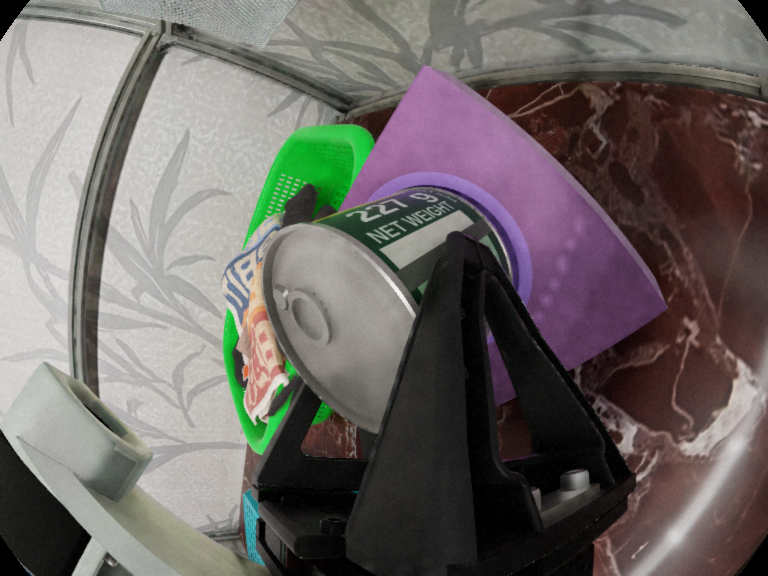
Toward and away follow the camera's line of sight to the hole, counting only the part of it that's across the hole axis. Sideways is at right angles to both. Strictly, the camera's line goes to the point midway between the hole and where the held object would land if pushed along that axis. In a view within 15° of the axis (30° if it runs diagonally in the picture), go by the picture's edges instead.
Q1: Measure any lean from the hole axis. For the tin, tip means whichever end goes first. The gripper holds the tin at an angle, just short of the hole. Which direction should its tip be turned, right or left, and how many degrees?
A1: Left, 6 degrees
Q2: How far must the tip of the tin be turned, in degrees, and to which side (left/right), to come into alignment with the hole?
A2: 6 degrees, left
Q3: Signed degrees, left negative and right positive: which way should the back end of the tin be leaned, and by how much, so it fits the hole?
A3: +6°
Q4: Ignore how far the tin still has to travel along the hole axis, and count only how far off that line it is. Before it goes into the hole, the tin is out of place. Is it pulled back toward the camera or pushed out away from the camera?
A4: Pulled back
